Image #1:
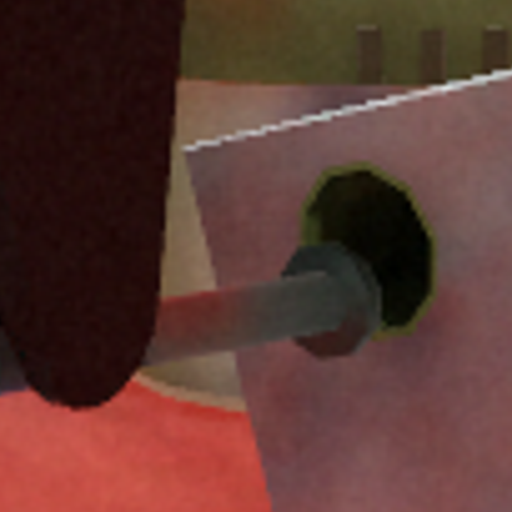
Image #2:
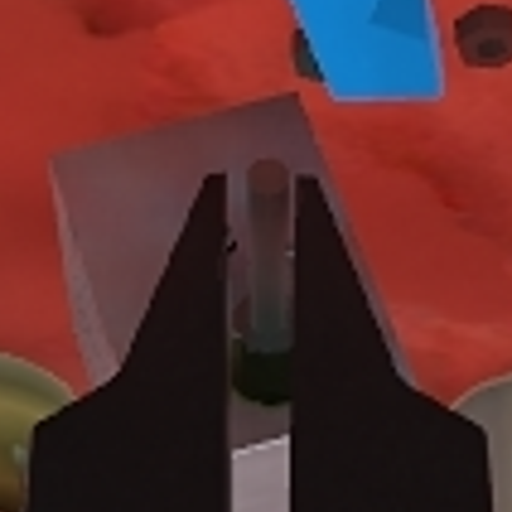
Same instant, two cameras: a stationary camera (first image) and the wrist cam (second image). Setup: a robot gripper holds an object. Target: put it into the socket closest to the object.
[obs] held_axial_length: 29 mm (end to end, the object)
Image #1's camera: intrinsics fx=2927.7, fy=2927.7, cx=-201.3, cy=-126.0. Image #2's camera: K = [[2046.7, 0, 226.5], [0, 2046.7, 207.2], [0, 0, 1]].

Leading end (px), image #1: [350, 296]
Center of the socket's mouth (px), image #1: [366, 251]

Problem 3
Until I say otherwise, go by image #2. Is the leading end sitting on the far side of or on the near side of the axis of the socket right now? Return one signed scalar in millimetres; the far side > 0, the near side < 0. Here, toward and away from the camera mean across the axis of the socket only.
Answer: 2.2

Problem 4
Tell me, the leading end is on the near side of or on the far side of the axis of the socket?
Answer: Far side
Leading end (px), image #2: [268, 331]
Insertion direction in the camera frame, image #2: [0.01, 0.54, 0.84]
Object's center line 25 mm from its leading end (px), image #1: [30, 356]
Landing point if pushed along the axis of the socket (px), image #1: [370, 290]
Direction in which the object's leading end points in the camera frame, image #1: [0.75, -0.02, 0.66]
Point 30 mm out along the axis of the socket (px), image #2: [274, 177]
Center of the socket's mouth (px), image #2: [271, 361]

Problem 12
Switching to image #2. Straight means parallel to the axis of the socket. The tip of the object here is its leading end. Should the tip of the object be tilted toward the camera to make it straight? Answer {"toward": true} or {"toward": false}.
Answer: {"toward": true}
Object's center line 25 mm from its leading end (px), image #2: [268, 199]
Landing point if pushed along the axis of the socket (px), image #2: [268, 340]
